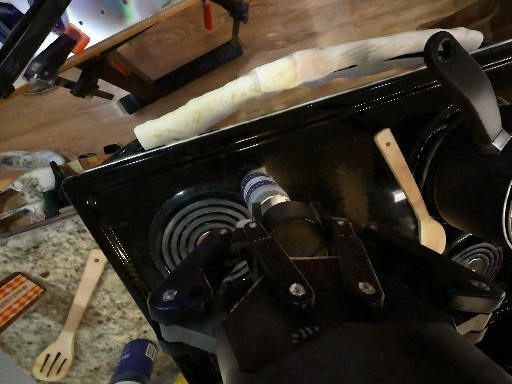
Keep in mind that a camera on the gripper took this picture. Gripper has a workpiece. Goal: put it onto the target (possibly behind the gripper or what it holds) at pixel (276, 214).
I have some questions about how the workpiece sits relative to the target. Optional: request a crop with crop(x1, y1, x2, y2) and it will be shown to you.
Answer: crop(240, 150, 350, 260)
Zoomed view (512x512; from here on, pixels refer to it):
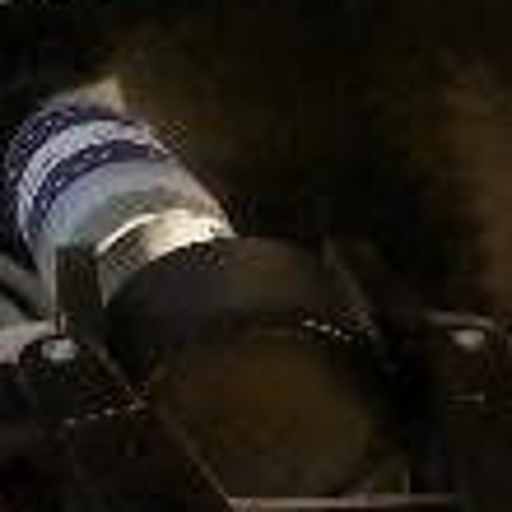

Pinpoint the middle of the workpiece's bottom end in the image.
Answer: (226, 346)

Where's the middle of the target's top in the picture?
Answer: (168, 300)

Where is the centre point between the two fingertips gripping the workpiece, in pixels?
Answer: (205, 285)

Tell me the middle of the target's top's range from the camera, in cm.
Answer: 18.8 cm

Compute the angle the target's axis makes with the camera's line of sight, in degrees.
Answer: 27.8°

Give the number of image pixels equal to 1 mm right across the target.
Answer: 4.8

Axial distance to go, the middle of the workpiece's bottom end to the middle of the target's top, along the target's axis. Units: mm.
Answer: 33.8 mm

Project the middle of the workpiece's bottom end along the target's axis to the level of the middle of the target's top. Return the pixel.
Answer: (170, 274)

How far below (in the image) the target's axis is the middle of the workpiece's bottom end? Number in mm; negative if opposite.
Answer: -5.6

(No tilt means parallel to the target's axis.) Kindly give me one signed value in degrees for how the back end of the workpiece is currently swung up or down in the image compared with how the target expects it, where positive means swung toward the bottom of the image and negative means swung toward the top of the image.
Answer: +12.2°

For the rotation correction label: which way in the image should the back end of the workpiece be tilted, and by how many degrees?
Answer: Right, 7.7°
